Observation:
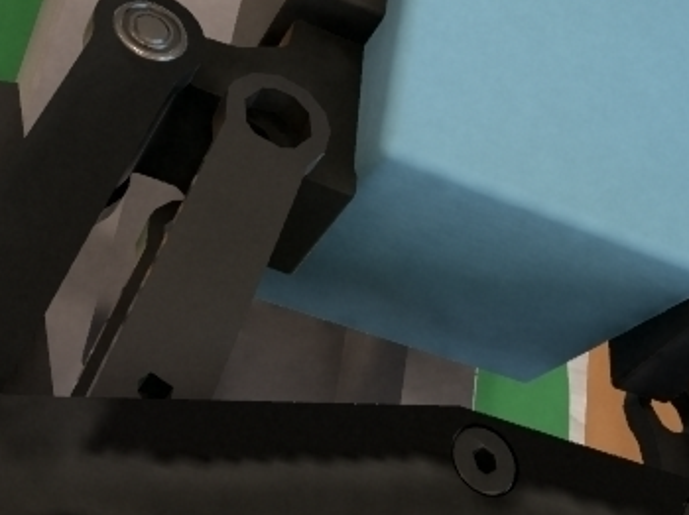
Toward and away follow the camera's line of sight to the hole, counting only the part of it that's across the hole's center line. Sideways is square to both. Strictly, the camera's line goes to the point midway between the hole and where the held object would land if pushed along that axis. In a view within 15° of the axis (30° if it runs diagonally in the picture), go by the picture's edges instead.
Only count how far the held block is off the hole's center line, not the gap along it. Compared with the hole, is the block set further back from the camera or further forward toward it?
Further back
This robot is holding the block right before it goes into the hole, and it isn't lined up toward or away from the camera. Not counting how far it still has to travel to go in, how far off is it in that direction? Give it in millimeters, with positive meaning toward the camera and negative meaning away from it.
-9.6 mm
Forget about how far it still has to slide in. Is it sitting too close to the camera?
No
